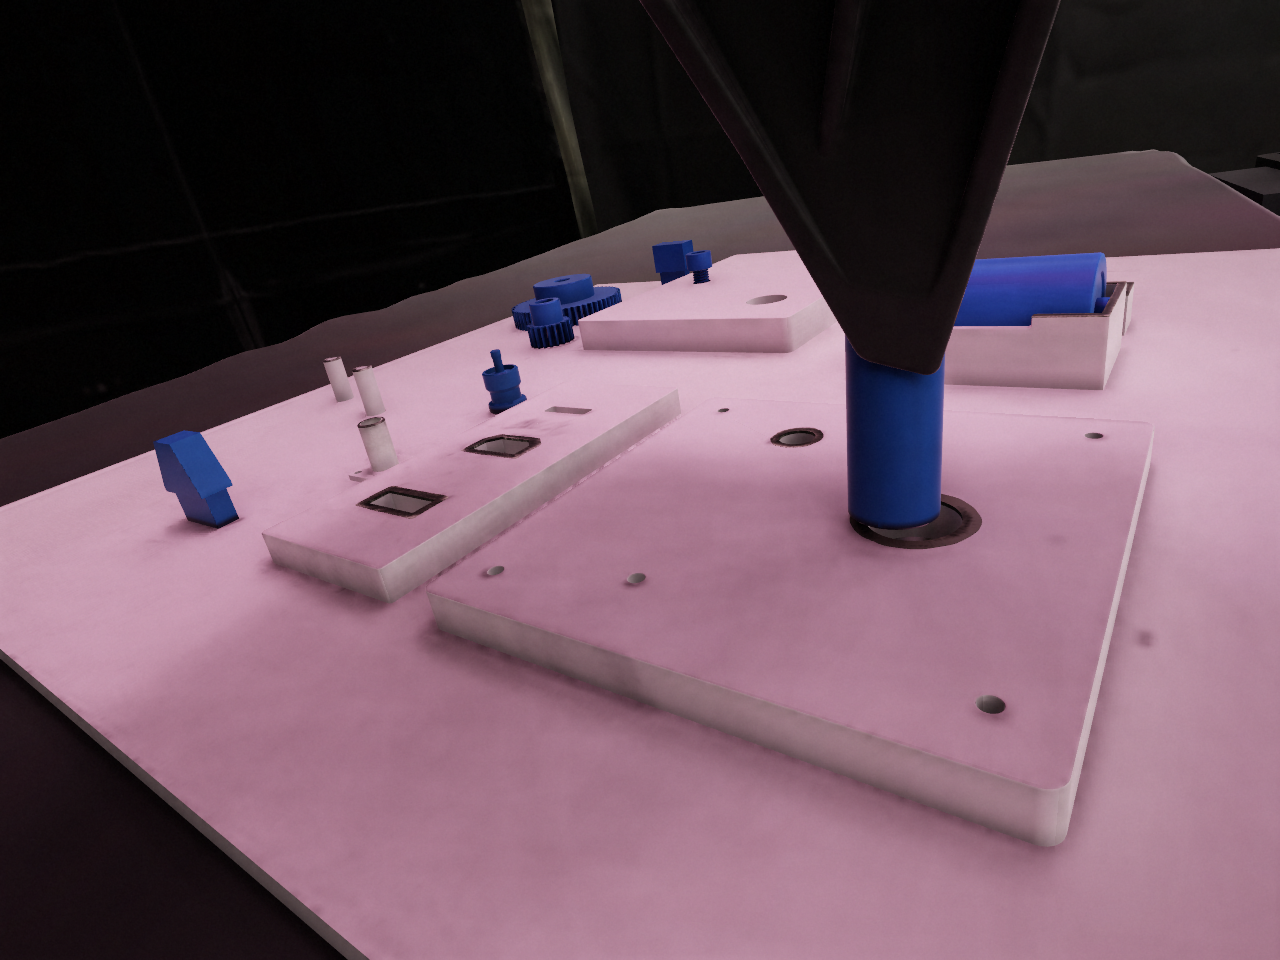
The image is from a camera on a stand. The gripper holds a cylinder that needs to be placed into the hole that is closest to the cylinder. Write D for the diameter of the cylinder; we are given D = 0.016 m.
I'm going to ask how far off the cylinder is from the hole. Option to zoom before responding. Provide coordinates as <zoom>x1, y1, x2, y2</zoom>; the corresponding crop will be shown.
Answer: <zoom>710, 310, 1030, 630</zoom>
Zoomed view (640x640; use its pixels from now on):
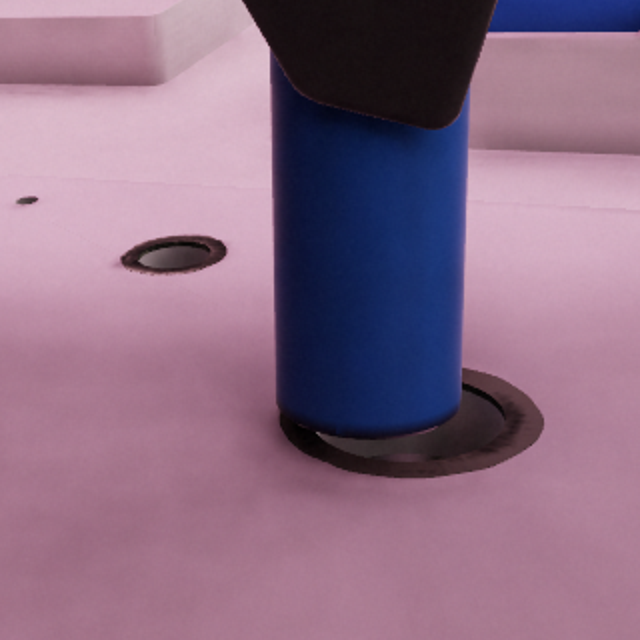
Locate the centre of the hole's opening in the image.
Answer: [405, 416]
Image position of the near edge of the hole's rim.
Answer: [407, 462]
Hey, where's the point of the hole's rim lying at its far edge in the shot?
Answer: [403, 374]
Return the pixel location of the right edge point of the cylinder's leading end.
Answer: [460, 406]
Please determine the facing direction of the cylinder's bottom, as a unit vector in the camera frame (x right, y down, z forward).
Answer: [0.11, 0.93, 0.35]
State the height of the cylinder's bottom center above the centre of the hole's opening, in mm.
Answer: 2
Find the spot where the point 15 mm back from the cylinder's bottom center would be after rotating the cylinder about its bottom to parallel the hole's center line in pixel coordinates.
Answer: [361, 252]
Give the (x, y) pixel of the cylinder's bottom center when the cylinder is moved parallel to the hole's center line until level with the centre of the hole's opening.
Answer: [367, 427]
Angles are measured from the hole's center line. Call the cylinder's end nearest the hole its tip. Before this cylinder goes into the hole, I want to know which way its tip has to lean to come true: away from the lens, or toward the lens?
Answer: Away from the lens
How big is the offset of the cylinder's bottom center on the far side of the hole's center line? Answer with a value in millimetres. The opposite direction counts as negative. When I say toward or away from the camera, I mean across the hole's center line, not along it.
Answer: -2
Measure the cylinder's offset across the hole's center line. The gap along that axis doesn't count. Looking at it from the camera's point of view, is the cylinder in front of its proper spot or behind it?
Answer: front
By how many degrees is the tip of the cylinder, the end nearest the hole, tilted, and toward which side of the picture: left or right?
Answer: 2° to the left
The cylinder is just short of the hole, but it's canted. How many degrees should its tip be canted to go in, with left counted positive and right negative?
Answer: -2°
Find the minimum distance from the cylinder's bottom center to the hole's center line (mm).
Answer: 4
